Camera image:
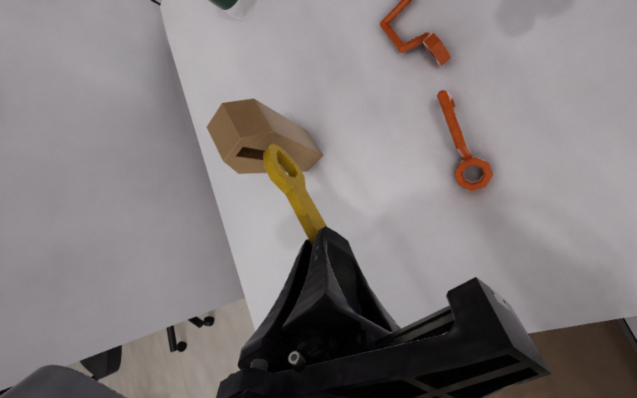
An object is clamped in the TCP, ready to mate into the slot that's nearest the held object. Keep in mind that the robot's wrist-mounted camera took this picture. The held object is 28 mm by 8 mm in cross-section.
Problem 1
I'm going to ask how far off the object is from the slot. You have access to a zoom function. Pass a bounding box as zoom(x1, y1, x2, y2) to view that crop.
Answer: zoom(160, 80, 340, 260)
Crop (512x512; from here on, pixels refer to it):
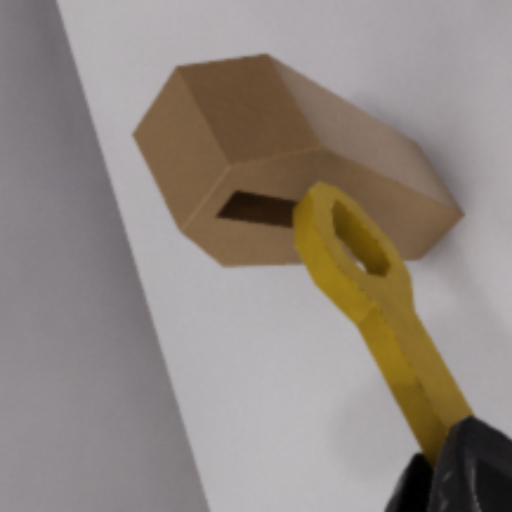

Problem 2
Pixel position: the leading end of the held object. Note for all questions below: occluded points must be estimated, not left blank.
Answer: [318, 194]

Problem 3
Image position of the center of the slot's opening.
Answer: [270, 211]

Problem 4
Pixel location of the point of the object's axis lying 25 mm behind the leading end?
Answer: [358, 267]

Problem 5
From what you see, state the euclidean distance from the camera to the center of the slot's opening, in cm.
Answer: 22.2 cm

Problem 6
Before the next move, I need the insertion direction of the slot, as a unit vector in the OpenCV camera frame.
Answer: [-0.49, -0.81, 0.33]

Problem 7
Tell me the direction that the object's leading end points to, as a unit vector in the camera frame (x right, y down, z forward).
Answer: [-0.46, -0.80, 0.39]

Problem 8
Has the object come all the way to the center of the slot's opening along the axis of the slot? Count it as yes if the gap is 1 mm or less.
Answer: no

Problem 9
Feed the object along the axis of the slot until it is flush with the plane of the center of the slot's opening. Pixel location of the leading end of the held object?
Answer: [302, 166]

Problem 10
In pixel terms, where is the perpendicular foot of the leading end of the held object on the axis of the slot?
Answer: [285, 238]

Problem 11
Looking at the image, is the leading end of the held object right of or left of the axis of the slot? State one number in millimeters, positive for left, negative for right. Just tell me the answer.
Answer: -13.3

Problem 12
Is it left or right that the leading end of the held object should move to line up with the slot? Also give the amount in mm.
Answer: left, 13.3 mm

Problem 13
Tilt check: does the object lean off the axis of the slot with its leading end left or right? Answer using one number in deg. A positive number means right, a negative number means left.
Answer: 1.2

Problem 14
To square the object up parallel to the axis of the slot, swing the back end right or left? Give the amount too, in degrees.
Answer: right, 1.2°

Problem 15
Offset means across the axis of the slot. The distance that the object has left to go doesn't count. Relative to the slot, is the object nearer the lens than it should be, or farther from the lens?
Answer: Nearer

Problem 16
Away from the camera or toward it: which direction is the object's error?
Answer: Toward the camera.

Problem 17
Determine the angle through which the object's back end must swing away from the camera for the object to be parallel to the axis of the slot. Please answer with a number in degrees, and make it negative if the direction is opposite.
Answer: 3.4

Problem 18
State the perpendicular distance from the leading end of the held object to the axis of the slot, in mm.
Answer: 17.5 mm
